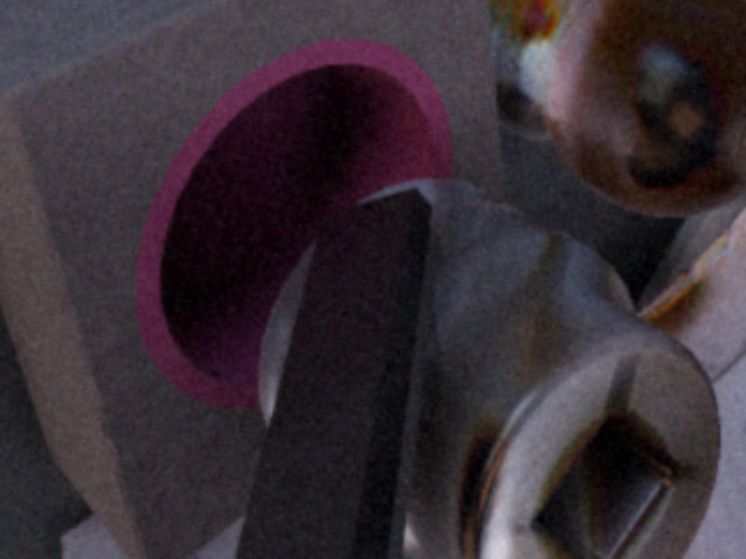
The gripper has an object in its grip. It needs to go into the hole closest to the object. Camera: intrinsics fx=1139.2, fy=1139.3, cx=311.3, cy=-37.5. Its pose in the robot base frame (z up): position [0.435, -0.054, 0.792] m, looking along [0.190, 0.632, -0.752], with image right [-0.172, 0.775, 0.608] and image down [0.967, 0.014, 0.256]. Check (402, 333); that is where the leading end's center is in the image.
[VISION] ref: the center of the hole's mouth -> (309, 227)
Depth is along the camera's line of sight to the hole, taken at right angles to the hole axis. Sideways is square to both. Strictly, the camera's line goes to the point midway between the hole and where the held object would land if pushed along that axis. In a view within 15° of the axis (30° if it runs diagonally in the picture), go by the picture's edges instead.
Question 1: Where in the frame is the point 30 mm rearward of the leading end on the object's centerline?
(555, 456)
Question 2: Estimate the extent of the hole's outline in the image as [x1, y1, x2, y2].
[160, 64, 435, 385]
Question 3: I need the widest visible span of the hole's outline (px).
350 px
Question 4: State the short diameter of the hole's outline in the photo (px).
235 px
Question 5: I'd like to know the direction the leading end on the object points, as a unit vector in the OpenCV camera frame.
[-0.48, -0.16, 0.86]
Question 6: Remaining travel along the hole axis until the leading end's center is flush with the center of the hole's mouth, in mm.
9.8 mm
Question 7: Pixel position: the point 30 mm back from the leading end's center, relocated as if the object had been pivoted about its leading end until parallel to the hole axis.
(582, 468)
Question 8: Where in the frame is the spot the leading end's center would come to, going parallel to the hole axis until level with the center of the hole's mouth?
(354, 297)
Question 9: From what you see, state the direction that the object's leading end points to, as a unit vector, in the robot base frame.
[0.09, 0.17, -0.98]
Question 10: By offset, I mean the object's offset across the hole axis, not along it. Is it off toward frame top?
No
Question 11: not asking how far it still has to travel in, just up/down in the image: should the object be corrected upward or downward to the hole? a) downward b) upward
b
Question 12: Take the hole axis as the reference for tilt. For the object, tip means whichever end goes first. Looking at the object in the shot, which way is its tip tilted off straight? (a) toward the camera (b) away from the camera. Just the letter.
b
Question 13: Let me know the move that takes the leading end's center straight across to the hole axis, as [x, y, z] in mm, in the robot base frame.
[-12.1, -10.6, 0.0]
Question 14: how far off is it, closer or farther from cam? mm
farther, 15.6 mm
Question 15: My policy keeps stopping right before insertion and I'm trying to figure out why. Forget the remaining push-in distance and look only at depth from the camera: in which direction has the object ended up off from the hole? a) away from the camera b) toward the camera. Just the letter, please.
a
